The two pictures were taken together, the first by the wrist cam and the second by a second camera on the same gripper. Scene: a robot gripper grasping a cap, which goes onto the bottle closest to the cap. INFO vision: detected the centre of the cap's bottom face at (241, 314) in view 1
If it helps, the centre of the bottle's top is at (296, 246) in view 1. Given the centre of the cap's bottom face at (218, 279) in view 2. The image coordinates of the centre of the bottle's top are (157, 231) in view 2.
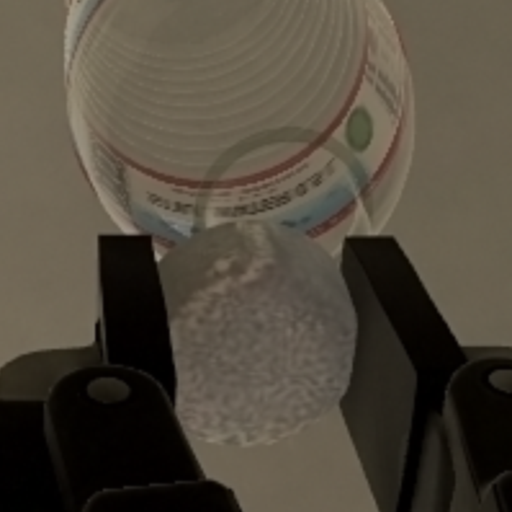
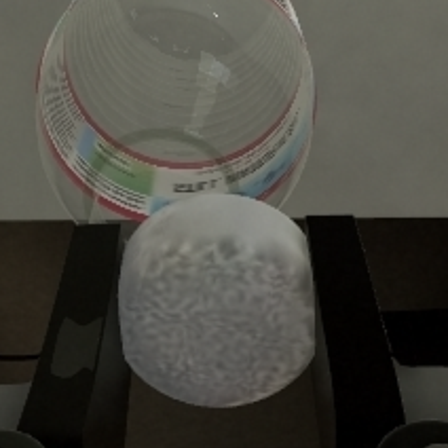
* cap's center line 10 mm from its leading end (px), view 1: (252, 355)
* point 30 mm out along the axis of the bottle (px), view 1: (338, 357)
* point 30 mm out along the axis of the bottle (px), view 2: (139, 350)
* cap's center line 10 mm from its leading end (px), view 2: (218, 322)
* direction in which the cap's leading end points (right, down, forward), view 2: [0.02, -0.42, 0.91]
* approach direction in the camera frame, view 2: [0.01, -0.43, 0.90]
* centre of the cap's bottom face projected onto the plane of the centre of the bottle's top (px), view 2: (219, 221)
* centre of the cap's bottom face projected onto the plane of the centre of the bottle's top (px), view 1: (225, 255)

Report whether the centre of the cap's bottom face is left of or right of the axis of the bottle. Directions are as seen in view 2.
right
